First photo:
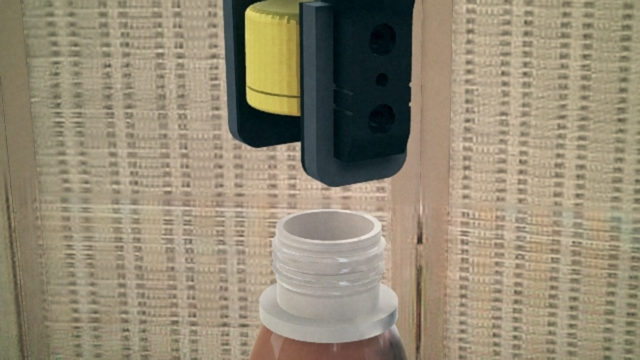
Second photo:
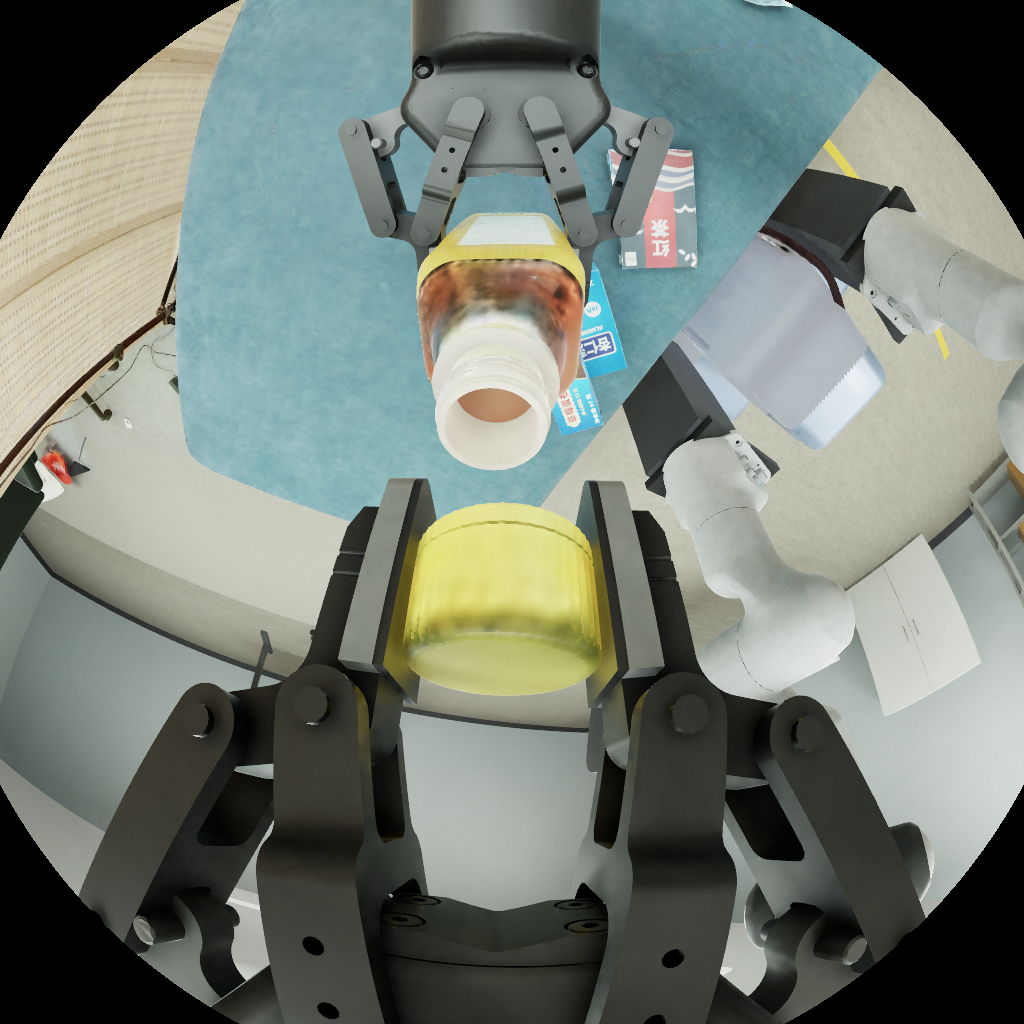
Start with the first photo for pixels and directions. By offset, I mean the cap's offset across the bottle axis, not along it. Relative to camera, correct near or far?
Far

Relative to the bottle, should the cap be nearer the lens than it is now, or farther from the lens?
Farther

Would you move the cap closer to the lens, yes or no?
No

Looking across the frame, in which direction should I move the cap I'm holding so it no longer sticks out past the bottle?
To the right.

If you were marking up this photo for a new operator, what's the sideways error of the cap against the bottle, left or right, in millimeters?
Left, 3 mm

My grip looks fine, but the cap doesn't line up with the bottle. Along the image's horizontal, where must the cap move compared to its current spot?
To the right of it.
